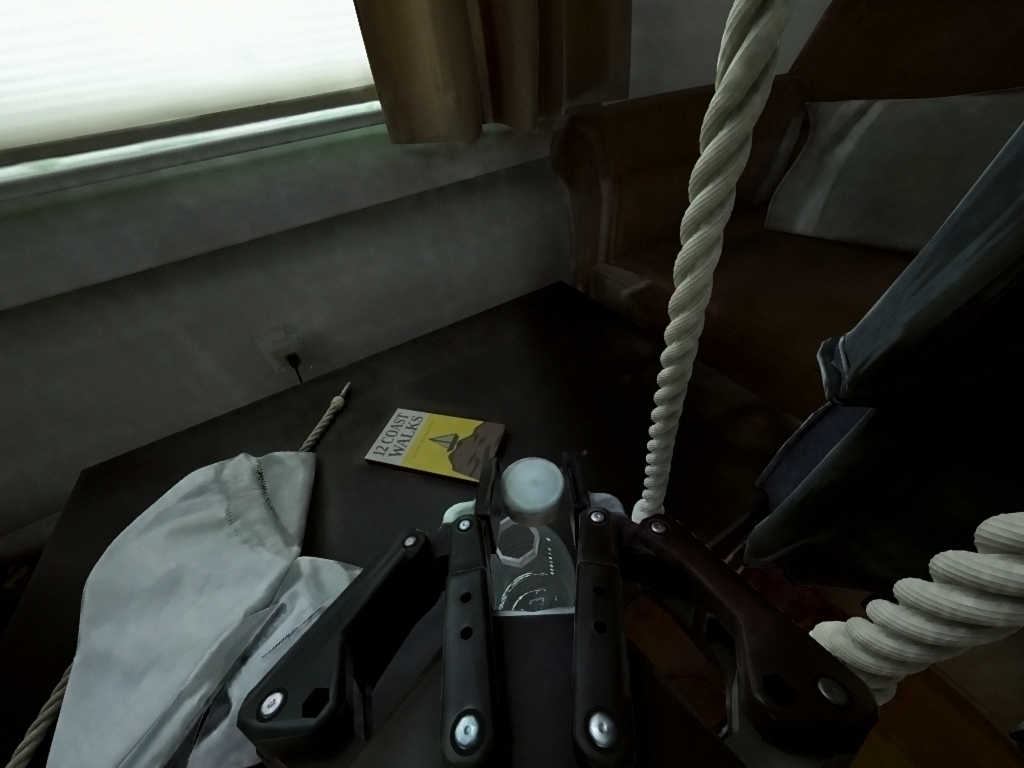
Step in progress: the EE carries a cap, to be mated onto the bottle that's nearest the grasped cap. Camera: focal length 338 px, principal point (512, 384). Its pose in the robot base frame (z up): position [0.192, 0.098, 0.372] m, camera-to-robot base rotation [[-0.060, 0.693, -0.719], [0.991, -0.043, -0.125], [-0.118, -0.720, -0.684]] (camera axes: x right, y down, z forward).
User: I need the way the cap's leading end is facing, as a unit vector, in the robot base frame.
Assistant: [0.07, 0.02, -1.00]

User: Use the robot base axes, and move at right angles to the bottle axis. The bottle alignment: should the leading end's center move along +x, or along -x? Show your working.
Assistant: Move right ≈ -12.7 mm, along [-0.23, 0.97, 0.00]
Move farther from the camera ≈ -4.0 mm, along [-0.97, -0.23, 0.00]
x: -12.7 × -0.23 + -4.0 × -0.97 = 6.8 mm
=> +x

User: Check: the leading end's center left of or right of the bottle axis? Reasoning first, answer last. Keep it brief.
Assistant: Leading end at (533, 497), bottle at (515, 536)
Gap along the axis ≈ 28.2 mm
Pushed straight on, it lands at (537, 523)
Its miss has a component of 24.7 px right
Scale that way ≈ 1.94 px/mm
Offset = 24.7 / 1.94 = 12.7 mm
=> Right

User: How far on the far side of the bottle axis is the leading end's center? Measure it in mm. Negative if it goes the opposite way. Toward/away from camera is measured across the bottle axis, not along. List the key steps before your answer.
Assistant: Leading end at (533, 497), bottle at (515, 536)
Gap along the axis ≈ 28.2 mm
Pushed straight on, it lands at (537, 523)
Its miss has a component of 7.7 px farther from the camera
Scale that way ≈ 1.93 px/mm
Offset = 7.7 / 1.93 = 4.0 mm
=> +4.0

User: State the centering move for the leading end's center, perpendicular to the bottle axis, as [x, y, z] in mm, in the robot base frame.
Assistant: [6.8, -11.5, 0.0]

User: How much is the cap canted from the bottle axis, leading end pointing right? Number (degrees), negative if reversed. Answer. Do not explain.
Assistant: 0

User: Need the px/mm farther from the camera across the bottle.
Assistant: 2.0

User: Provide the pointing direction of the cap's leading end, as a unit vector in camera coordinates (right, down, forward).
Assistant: [0.13, 0.77, 0.63]

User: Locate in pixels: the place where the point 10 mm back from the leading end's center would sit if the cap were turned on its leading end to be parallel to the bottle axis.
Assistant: (531, 486)
